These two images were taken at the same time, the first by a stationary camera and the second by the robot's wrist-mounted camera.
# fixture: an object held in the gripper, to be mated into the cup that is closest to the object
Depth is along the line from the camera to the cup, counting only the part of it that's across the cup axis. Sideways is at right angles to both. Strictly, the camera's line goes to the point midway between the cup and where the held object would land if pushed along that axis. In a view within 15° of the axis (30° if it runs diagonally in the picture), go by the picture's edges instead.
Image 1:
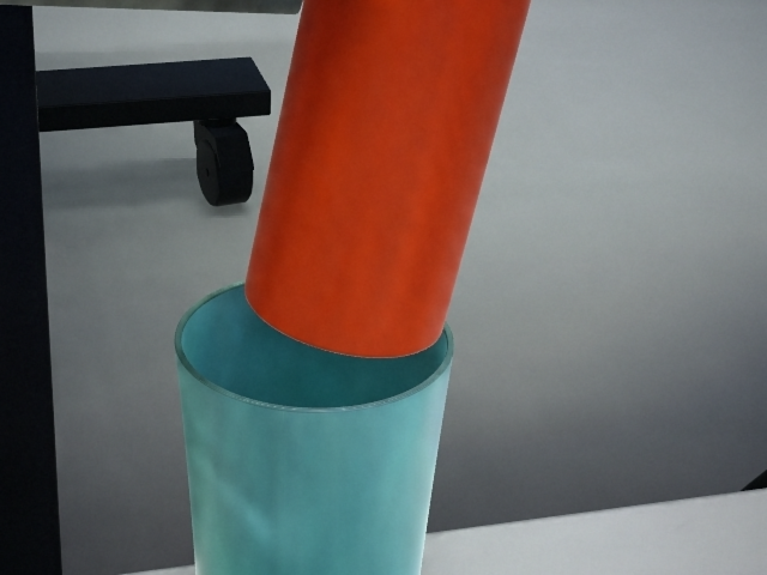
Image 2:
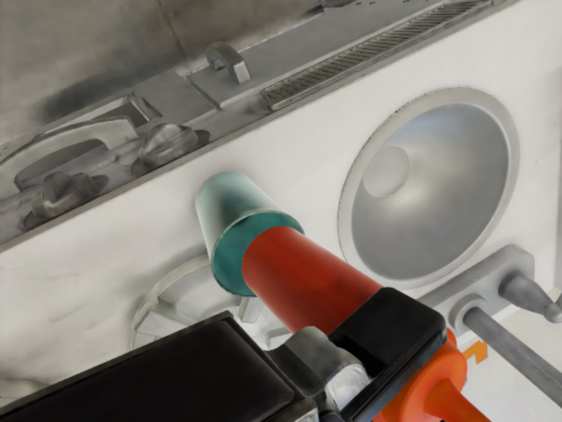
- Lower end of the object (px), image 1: [343, 310]
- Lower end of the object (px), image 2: [274, 259]
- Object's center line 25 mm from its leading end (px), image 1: [375, 175]

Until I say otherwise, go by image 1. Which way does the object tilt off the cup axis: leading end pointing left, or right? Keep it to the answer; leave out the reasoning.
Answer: Left

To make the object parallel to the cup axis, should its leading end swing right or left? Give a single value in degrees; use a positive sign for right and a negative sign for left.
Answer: 10
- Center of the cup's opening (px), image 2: [261, 256]
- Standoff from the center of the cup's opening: 5.4 mm

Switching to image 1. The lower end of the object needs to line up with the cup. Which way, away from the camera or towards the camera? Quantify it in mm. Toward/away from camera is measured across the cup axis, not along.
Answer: 0.1 mm away
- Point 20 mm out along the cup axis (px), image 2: [275, 279]
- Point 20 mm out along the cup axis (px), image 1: [317, 231]
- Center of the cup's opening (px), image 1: [314, 337]
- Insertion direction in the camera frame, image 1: [-0.04, 0.88, 0.48]
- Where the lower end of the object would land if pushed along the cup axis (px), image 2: [270, 253]

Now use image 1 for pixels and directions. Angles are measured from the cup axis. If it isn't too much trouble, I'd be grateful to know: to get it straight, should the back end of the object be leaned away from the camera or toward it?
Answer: Toward

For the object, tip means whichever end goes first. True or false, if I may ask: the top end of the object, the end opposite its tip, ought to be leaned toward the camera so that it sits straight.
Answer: True

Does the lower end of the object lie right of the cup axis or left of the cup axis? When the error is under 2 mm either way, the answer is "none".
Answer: Right

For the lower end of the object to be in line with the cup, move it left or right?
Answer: Left
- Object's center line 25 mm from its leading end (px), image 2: [304, 284]
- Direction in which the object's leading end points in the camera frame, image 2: [-0.51, -0.31, 0.80]
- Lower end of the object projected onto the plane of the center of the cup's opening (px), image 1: [342, 338]

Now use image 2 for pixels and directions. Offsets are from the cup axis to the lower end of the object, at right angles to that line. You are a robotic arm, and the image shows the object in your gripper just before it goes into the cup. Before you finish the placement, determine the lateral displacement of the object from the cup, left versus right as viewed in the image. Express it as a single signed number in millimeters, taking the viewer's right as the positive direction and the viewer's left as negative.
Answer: +4.3 mm

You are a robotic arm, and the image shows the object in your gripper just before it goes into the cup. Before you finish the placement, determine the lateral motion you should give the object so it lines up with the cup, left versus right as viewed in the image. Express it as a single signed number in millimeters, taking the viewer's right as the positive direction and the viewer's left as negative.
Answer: -4.3 mm
